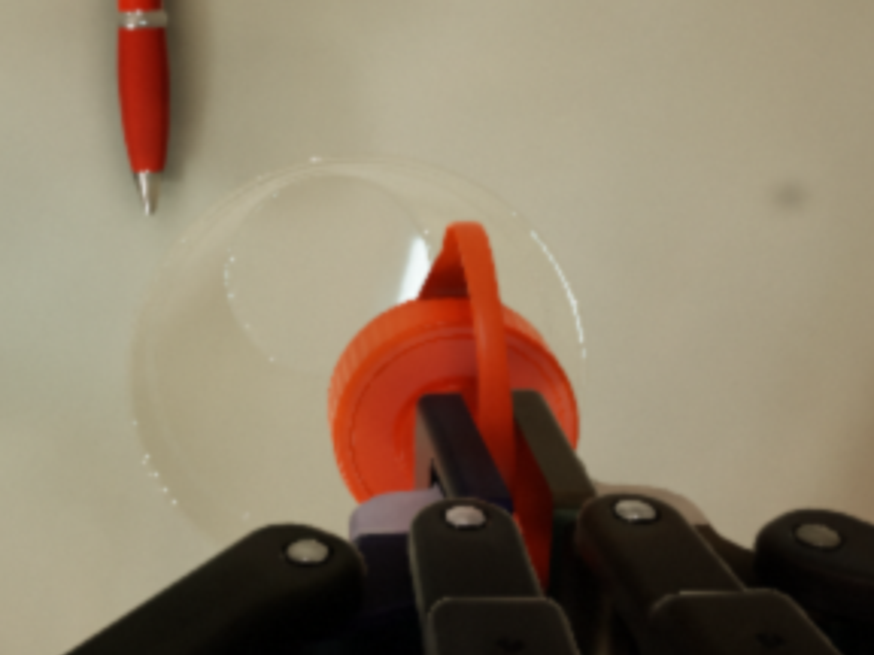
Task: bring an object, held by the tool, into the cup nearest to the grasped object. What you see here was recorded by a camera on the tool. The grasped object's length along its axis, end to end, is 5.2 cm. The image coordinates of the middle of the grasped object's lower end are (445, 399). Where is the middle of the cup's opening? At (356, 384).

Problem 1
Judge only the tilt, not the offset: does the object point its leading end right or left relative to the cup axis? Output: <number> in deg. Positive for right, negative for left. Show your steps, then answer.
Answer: Leading end at (445, 399)
10 mm back along its center line: (454, 422)
If it were straight, that would be at (454, 421)
The difference has a component of 0.6 px left
At about 6.01 px/mm, that's 0.6 / 6.01 = 0.1 mm
Its rear end leans asin(0.1 / 10) = 1° that way, so its leading end points right
Answer: 1
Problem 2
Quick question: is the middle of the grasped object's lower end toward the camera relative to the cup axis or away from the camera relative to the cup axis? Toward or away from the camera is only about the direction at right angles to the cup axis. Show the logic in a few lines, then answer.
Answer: Leading end at (445, 399), cup at (356, 384)
Gap along the axis ≈ 25.0 mm
Pushed straight in, it lands at (424, 352)
Its miss has a component of 9.6 px toward the camera
Scale that way ≈ 4.73 px/mm
Offset = 9.6 / 4.73 = 2.0 mm
Answer: toward
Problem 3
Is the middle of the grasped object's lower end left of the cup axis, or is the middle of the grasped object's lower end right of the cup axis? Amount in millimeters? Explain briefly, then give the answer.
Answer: Leading end at (445, 399), cup at (356, 384)
Gap along the axis ≈ 25.0 mm
Pushed straight in, it lands at (424, 352)
Its miss has a component of 74.5 px right
Scale that way ≈ 5.07 px/mm
Offset = 74.5 / 5.07 = 14.7 mm
Answer: right, 14.7 mm
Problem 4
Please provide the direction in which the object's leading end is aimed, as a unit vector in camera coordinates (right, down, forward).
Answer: [-0.01, -0.29, 0.96]
